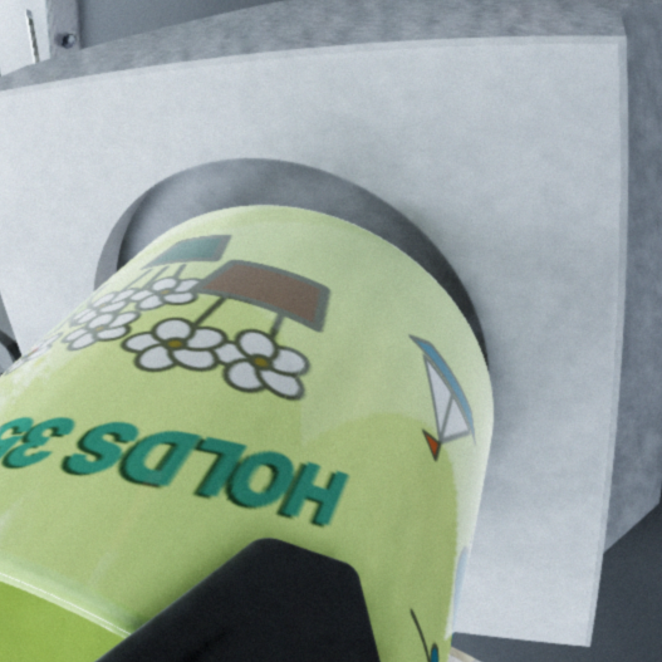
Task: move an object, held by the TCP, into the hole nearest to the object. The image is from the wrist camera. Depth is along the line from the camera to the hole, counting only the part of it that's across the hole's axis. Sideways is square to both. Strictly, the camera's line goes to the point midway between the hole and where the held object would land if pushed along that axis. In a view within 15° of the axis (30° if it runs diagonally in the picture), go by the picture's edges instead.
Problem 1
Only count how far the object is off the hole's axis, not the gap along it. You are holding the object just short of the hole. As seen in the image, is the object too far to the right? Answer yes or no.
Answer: Yes
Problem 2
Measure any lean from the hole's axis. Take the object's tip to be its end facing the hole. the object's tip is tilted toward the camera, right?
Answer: no
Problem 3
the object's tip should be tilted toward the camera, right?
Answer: yes
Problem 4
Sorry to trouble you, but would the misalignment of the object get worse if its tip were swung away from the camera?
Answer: Yes
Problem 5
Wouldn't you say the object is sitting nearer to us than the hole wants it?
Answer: No
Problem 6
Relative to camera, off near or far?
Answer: Far
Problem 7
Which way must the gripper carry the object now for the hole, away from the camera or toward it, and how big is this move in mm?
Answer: Toward the camera, 0.9 mm.
